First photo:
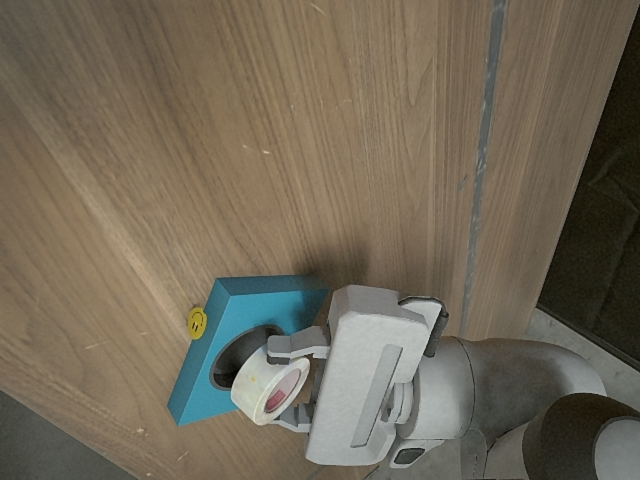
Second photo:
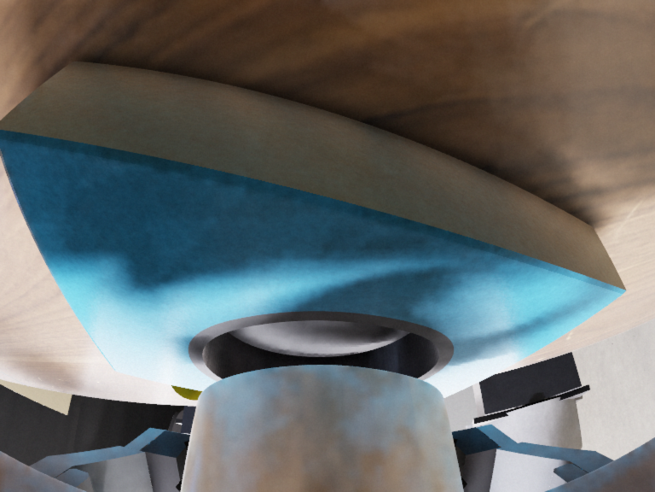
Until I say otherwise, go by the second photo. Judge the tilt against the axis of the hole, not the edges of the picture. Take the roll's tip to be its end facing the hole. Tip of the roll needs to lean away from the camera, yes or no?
No
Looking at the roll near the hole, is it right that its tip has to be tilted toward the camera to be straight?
Yes
